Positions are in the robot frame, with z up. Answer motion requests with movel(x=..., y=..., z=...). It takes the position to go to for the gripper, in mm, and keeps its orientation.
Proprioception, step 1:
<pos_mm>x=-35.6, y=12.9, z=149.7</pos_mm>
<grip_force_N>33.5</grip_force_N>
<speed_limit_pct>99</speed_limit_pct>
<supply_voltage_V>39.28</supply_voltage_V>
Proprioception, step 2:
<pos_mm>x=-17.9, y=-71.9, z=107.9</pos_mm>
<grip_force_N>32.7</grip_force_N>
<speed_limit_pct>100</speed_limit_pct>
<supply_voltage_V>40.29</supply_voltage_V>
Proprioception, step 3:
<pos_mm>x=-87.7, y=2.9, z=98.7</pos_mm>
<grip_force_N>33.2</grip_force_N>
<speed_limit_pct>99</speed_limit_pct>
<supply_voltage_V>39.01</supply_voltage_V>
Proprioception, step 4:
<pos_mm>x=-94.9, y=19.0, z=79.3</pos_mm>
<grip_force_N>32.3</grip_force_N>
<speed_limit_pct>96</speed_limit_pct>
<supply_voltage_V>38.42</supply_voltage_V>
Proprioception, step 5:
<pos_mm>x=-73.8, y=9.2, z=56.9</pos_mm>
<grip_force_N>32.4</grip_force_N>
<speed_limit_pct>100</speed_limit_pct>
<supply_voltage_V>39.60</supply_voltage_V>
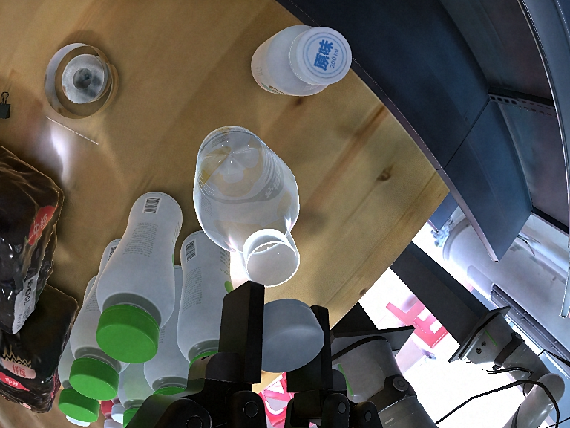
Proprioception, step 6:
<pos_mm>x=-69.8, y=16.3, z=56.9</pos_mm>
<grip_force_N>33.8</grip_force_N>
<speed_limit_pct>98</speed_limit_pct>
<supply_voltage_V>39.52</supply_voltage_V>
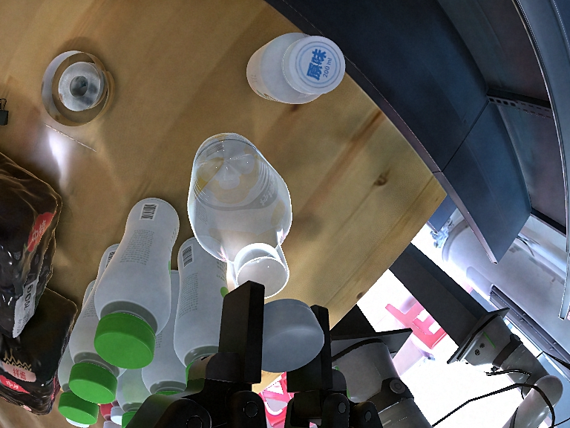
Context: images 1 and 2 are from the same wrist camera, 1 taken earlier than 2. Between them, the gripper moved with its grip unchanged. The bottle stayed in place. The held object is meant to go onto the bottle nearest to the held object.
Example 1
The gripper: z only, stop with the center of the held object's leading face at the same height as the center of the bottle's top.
movel(x=-69.8, y=16.3, z=40.0)

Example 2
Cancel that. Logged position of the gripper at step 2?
x=-17.9, y=-71.9, z=107.9

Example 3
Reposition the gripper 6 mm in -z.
movel(x=-69.8, y=16.3, z=50.9)

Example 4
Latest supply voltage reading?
39.52 V
